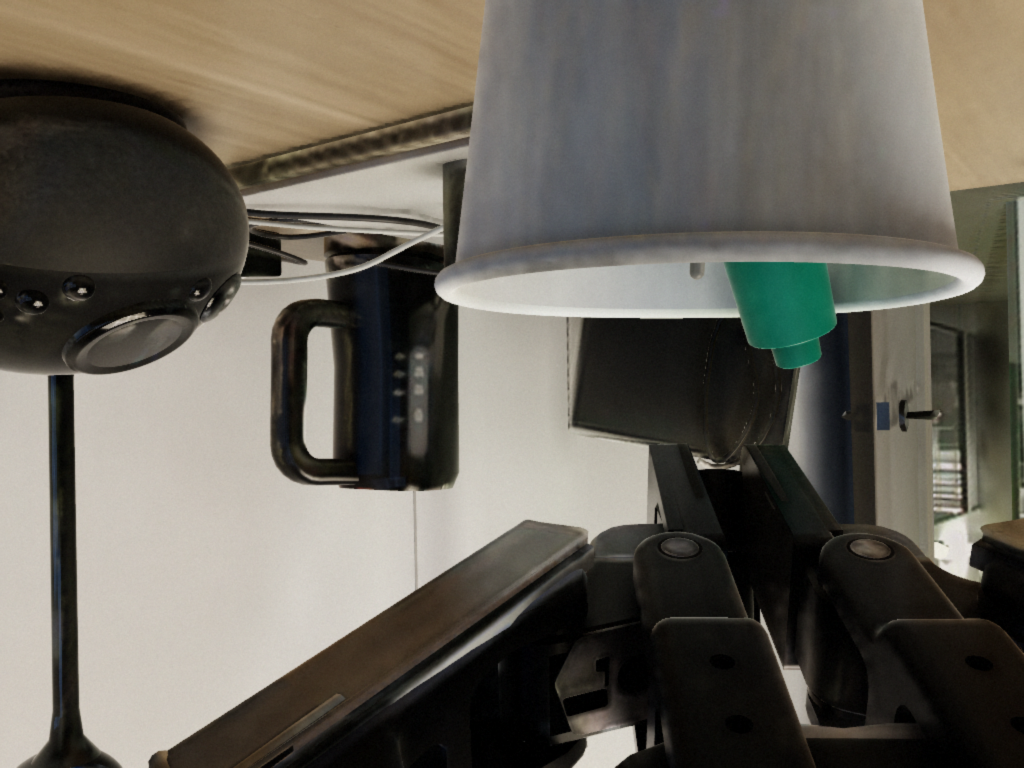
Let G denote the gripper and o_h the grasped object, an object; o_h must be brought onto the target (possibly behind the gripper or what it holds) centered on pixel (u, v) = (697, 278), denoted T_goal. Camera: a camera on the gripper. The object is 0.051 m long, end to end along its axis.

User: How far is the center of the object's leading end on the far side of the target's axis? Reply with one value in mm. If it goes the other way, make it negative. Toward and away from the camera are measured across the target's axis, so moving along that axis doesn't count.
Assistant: 4.3

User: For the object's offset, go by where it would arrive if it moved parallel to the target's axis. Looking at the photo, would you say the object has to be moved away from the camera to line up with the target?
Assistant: No

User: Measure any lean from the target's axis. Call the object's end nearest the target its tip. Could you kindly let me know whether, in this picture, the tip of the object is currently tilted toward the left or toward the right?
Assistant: The tip is tilted toward the left.

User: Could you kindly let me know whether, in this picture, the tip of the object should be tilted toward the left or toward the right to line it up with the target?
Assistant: The tip should be tilted toward the right.

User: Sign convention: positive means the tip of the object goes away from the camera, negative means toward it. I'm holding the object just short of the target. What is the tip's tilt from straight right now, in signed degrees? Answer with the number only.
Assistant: 18

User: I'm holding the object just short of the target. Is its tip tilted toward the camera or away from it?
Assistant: Away from the camera.
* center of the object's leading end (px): (710, 476)
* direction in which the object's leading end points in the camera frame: [0.01, -0.95, 0.31]
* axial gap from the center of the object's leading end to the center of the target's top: 35.0 mm
